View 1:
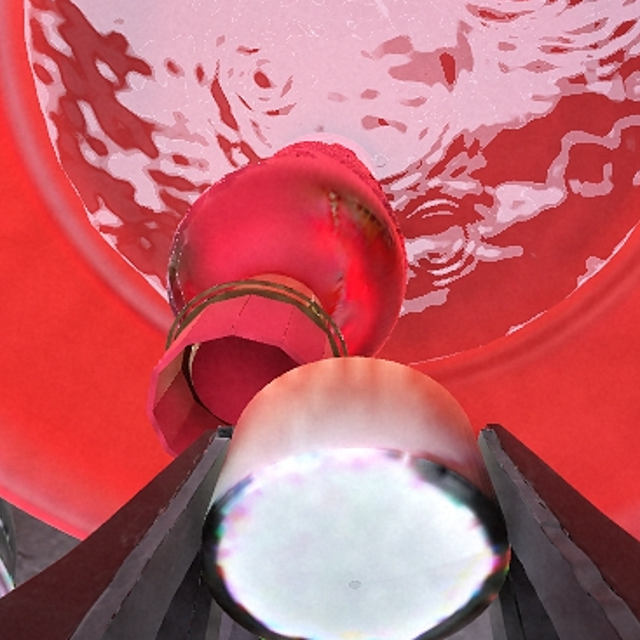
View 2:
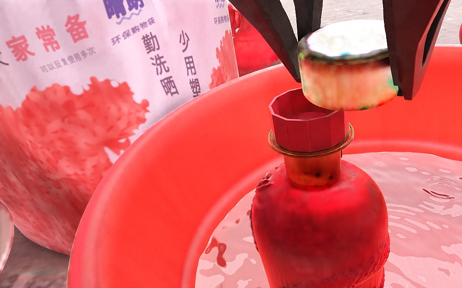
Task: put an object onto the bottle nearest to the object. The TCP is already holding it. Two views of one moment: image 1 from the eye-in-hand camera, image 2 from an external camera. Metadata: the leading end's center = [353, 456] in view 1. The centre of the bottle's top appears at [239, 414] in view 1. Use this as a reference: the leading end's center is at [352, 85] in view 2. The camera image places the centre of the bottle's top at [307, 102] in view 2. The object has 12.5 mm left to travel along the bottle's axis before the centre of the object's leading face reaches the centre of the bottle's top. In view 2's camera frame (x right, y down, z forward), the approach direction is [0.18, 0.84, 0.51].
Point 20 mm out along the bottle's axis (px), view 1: [212, 483]
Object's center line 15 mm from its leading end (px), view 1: [353, 525]
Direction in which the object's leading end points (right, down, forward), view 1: [0.00, -0.40, 0.92]
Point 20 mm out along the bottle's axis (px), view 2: [303, 65]
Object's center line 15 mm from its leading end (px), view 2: [351, 55]
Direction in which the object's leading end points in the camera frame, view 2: [0.21, 0.79, 0.57]
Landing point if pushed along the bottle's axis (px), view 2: [353, 109]
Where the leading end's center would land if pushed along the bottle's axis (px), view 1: [355, 415]
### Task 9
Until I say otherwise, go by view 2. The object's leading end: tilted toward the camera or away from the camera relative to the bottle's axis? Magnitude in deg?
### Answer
Away, 5°
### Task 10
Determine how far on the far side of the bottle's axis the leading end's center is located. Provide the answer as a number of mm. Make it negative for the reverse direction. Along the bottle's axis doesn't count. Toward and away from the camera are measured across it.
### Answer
-12
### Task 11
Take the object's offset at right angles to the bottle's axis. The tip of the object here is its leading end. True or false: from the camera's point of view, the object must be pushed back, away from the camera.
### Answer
True
